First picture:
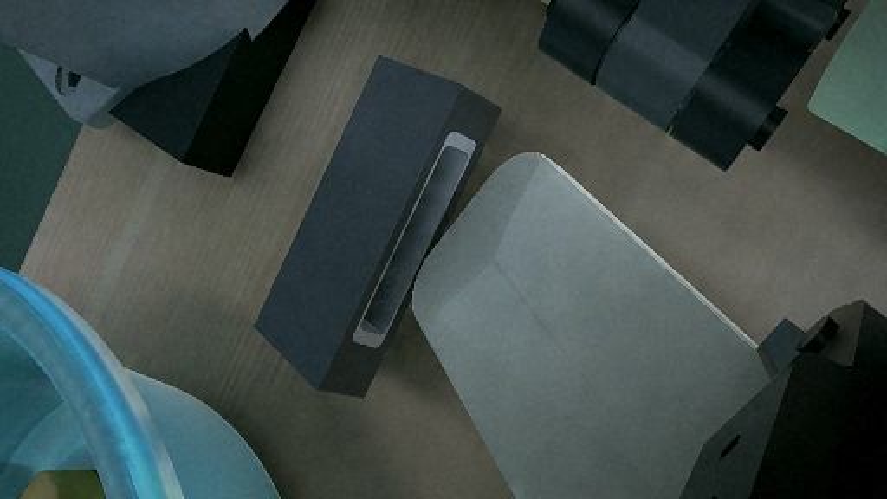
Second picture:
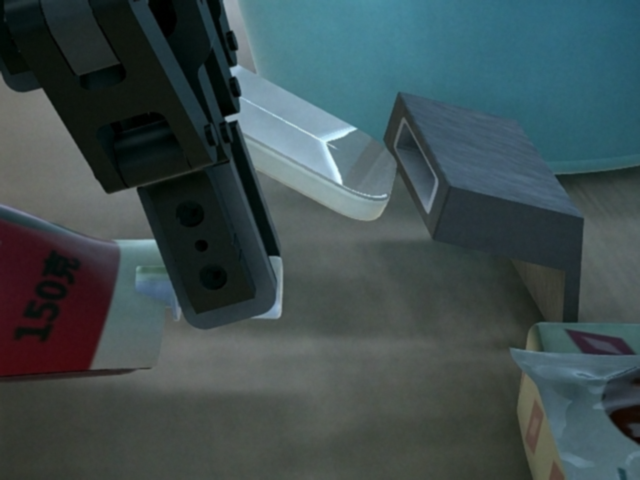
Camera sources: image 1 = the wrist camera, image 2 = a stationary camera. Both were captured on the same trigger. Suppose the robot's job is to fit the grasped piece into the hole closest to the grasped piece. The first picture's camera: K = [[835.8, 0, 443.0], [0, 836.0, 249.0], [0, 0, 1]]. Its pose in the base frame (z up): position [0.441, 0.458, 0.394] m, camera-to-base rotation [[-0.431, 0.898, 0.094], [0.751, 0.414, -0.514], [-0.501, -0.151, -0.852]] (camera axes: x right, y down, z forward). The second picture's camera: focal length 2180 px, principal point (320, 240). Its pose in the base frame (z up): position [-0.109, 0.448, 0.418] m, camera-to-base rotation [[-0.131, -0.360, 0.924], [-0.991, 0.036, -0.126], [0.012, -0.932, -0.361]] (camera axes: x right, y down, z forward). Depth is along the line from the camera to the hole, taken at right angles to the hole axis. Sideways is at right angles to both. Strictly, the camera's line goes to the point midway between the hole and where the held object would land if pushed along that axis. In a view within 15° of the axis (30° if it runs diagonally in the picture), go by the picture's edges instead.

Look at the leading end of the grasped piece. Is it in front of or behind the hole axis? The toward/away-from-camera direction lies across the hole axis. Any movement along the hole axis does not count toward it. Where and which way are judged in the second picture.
in front

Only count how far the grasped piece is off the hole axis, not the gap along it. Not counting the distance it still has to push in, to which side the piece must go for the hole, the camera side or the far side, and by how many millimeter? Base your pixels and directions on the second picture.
To the far side, 8.5 mm.

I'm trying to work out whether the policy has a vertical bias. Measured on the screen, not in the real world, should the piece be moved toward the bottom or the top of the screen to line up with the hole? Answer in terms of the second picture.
Top

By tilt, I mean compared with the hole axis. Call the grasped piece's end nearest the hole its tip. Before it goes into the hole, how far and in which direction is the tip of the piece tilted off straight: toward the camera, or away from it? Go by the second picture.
9° toward the camera

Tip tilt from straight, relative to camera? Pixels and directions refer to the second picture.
9° toward the camera.

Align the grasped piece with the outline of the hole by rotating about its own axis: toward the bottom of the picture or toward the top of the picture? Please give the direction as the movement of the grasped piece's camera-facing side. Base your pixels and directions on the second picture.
up

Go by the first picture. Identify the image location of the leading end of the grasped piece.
(467, 220)

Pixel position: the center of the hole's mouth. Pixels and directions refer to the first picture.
(414, 241)

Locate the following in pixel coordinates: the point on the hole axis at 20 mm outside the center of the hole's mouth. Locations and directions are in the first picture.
(461, 271)

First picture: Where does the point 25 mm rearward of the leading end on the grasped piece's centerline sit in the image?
(506, 270)

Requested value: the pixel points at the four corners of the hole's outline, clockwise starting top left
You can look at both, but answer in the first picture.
(446, 142), (470, 154), (383, 335), (358, 329)

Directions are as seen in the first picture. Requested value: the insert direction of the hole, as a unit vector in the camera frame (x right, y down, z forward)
[-0.59, -0.36, 0.73]

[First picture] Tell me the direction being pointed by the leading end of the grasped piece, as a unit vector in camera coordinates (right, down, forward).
[-0.33, -0.48, 0.81]

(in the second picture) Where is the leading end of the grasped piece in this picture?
(389, 190)

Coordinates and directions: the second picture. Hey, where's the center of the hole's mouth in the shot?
(415, 163)

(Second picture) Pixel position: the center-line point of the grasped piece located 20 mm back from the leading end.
(325, 156)

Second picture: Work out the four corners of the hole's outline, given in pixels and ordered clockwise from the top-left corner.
(404, 120), (436, 179), (426, 209), (395, 148)

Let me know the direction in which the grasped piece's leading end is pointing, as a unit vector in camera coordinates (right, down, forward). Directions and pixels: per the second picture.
[0.88, 0.47, 0.08]

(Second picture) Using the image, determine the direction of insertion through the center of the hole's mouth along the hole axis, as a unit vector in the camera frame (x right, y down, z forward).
[0.95, 0.22, 0.22]

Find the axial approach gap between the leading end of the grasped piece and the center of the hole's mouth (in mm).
7.6

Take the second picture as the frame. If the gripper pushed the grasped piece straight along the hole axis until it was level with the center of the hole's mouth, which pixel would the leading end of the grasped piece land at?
(415, 196)

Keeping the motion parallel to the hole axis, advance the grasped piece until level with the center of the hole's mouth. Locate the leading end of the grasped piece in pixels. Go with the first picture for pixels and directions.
(449, 210)
